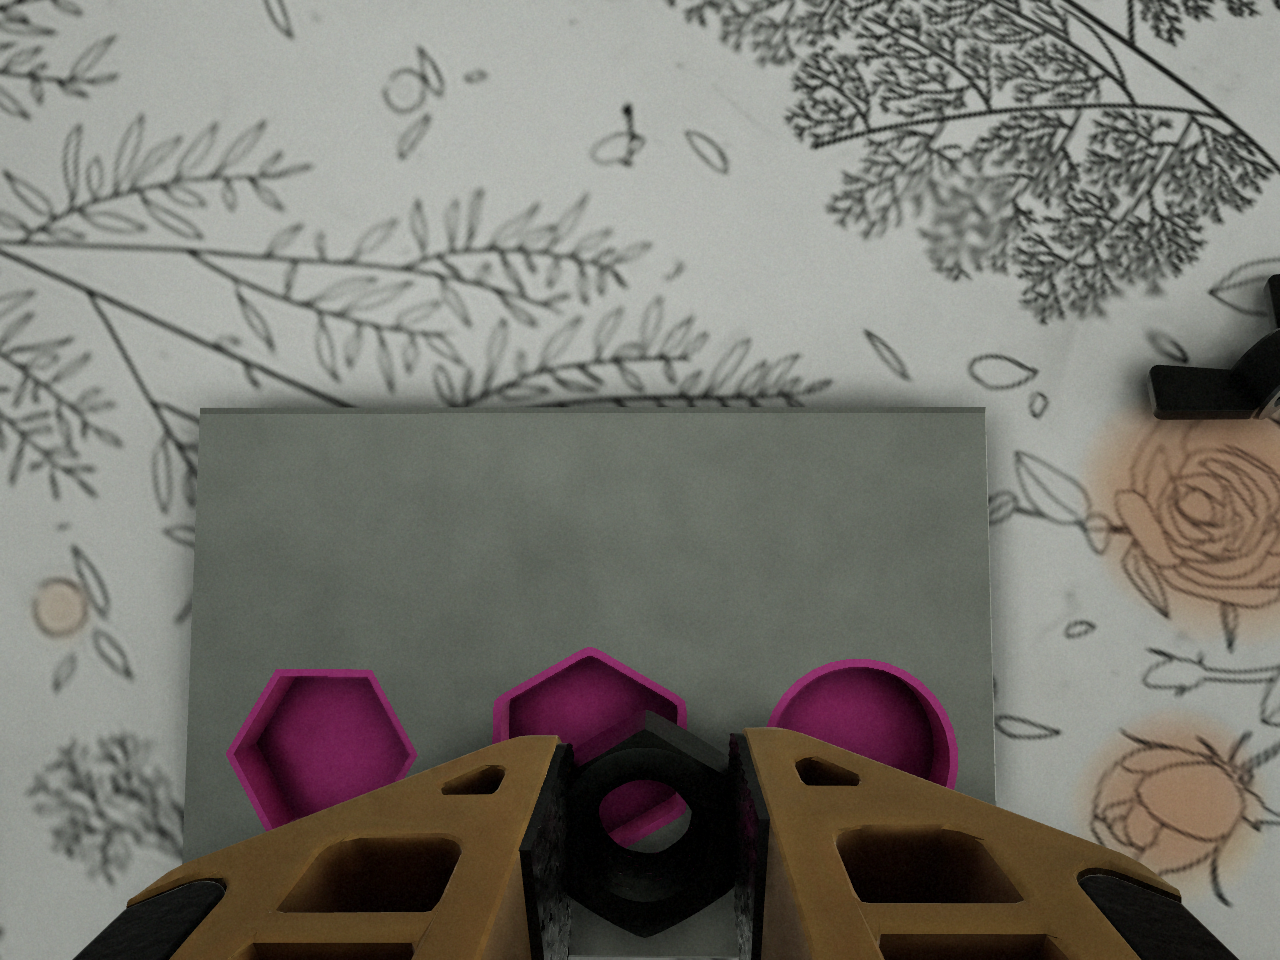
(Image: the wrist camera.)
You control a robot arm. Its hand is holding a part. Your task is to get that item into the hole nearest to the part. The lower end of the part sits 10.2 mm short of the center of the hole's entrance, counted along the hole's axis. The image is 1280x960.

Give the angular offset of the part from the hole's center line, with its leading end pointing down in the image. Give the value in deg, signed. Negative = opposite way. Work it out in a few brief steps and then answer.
Leading end at (645, 801)
10 mm back along its center line: (644, 834)
If it were straight, that would be at (644, 829)
The difference has a component of 5.0 px down in the image
At about 10.78 px/mm, that's 5.0 / 10.78 = 0.5 mm
Its back end leans asin(0.5 / 10) = 3° that way, so its leading end points up in the image
Answer: -3

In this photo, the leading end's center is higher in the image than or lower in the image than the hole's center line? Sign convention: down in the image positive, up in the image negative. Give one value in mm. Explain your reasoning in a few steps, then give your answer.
Leading end at (645, 801), hole at (589, 755)
Gap along the axis ≈ 10.2 mm
Pushed straight in, it lands at (646, 778)
Its miss has a component of 21.9 px down in the image
Scale that way ≈ 8.71 px/mm
Offset = 21.9 / 8.71 = 2.5 mm
Answer: 2.5

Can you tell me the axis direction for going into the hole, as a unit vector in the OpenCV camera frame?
[0.02, 0.08, 1.00]

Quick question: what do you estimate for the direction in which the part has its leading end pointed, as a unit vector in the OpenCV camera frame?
[0.02, 0.03, 1.00]
